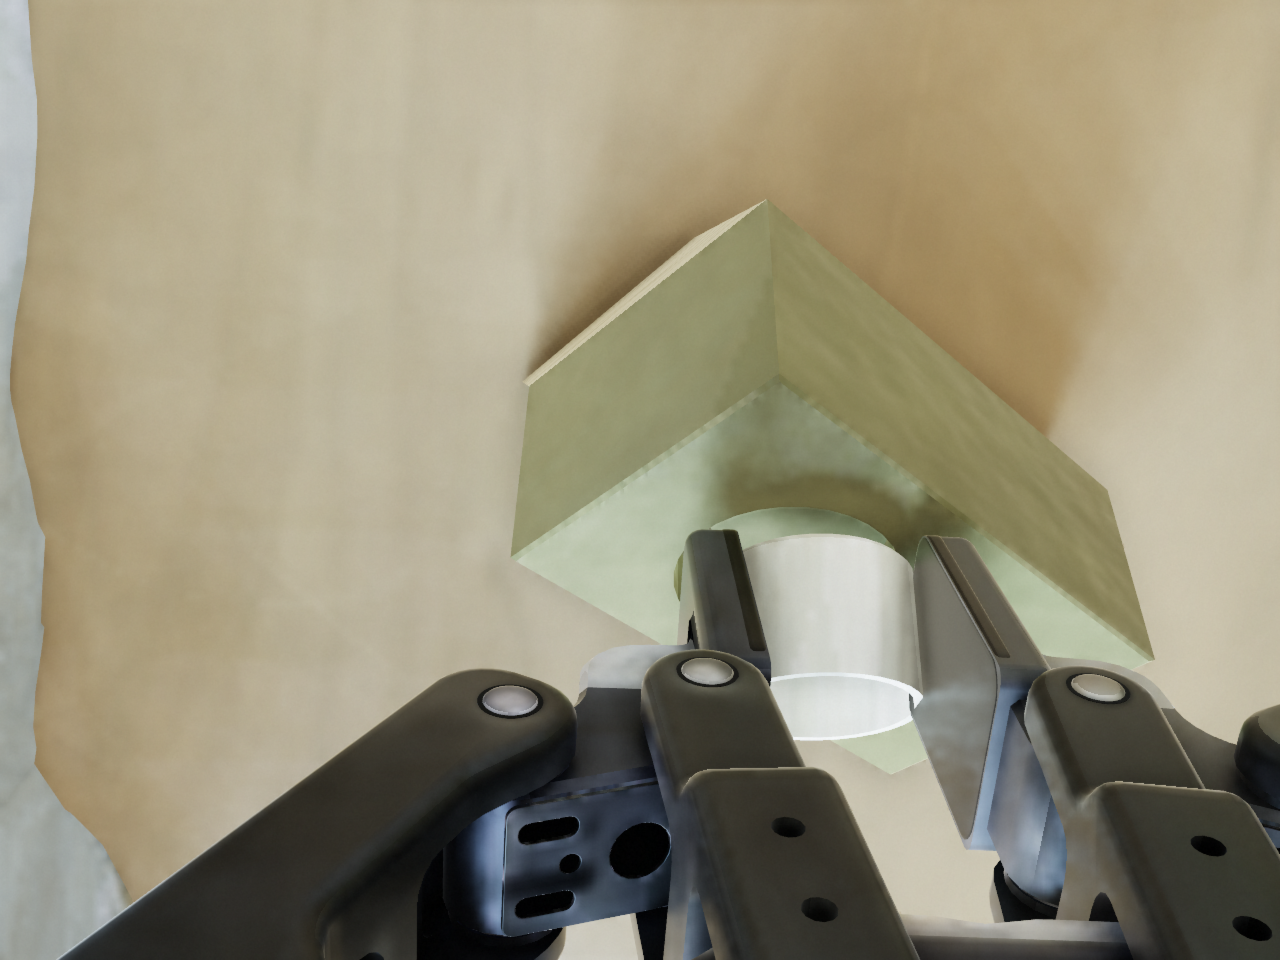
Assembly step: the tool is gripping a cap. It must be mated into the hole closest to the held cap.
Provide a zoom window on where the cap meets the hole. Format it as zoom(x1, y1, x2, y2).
zoom(570, 210, 1120, 760)
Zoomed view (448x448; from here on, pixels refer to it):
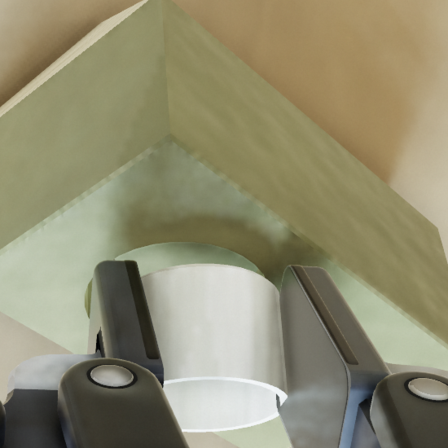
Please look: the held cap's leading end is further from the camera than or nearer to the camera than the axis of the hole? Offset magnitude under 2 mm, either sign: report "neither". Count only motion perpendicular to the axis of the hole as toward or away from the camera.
Nearer
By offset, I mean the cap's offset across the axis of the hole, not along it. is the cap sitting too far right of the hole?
yes
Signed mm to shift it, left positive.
3.6 mm
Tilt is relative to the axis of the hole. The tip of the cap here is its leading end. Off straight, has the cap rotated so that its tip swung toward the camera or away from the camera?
Toward the camera
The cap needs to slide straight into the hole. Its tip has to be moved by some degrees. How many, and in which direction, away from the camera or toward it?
13 degrees, away from the camera.
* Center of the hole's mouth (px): (176, 301)
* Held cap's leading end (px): (197, 296)
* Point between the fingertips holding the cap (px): (201, 320)
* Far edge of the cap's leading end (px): (199, 327)
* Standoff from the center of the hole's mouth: 0.0065 m
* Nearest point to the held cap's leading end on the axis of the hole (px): (178, 332)
